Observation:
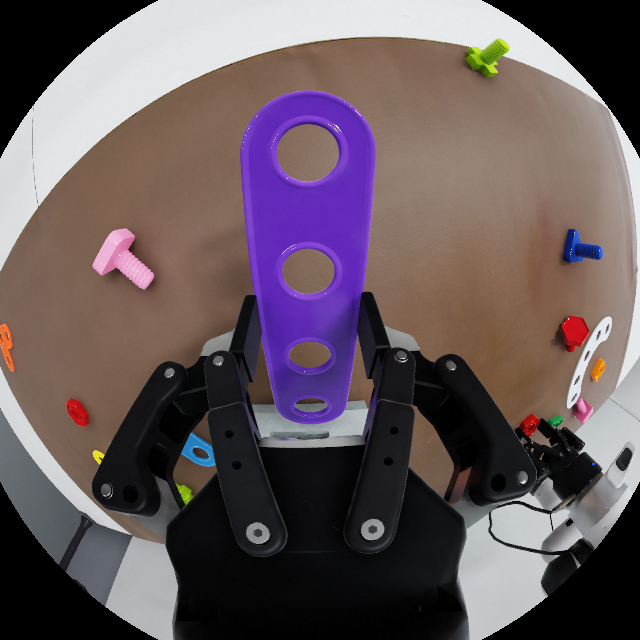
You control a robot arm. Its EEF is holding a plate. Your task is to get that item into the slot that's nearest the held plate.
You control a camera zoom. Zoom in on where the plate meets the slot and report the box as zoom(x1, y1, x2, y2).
zoom(160, 240, 410, 490)
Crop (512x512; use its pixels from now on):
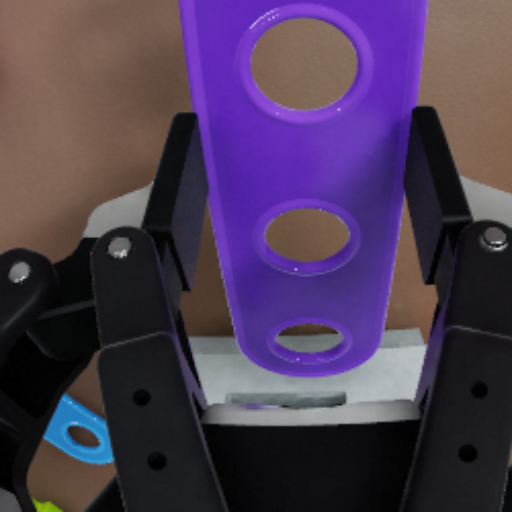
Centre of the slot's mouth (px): [285, 400]
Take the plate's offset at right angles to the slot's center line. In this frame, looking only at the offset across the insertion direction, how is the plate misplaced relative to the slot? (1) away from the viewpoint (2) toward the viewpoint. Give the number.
1
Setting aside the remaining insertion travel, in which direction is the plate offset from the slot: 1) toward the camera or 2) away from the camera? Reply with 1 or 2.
2
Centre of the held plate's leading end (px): [310, 374]
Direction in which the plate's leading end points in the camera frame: [-0.02, 0.80, 0.60]
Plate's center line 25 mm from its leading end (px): [309, 340]
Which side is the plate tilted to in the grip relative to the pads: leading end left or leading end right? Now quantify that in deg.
0°
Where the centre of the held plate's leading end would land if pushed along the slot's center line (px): [311, 385]
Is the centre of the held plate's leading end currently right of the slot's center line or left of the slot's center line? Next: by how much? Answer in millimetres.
11.3 mm right
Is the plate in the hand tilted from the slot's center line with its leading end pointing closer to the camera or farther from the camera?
Closer
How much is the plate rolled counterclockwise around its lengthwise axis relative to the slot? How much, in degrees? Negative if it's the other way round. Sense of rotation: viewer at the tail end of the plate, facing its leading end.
-1
